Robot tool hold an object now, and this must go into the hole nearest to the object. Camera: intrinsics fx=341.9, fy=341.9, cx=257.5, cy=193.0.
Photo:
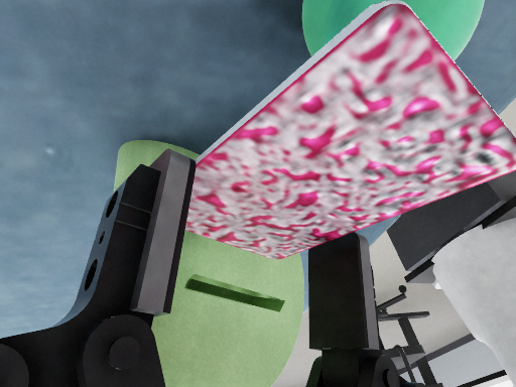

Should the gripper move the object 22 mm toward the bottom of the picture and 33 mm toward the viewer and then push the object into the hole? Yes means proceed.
No. That move goes the wrong way. Swing the object's tail end 16 deg toward the bottom of the picture and 6 deg away from the viewer, pivoting on its leading end. Move the object 22 mm toward the bottom of the picture and 33 mm away from the viewer. Then push it straight in.
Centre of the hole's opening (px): [241, 295]
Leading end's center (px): [218, 236]
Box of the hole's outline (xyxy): [184, 276, 284, 310]
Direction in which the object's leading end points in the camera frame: [-0.64, 0.39, 0.66]
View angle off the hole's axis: 44 deg
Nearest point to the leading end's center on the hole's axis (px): [275, 299]
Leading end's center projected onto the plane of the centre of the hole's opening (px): [185, 238]
